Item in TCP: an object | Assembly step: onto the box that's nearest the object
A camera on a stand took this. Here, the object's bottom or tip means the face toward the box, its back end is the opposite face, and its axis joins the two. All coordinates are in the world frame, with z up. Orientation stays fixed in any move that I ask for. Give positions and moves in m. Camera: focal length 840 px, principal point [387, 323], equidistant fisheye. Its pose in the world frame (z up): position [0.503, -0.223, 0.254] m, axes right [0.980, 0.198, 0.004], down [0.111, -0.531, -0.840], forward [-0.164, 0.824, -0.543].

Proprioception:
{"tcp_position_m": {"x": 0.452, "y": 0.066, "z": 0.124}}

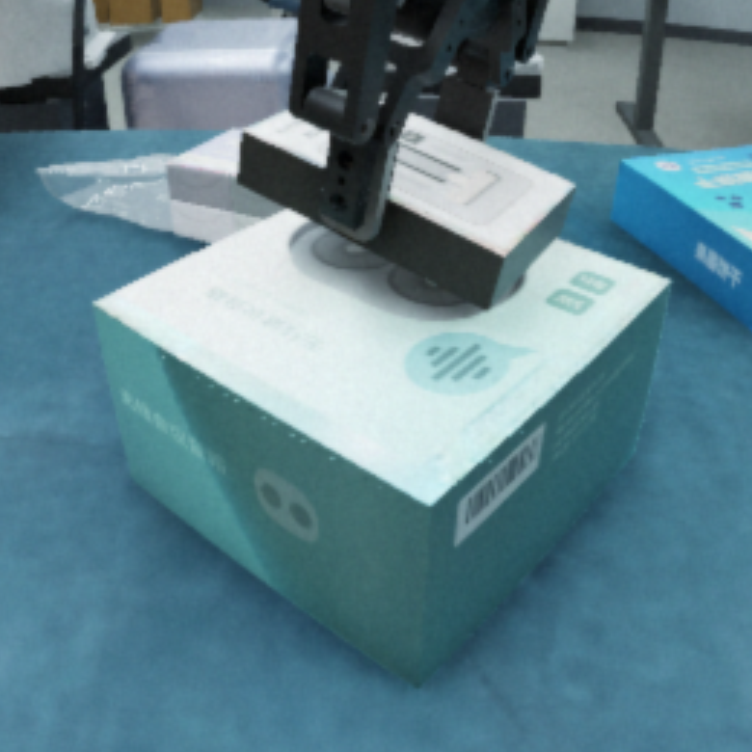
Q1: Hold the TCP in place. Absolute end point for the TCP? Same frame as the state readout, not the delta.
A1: {"x": 0.452, "y": 0.066, "z": 0.124}
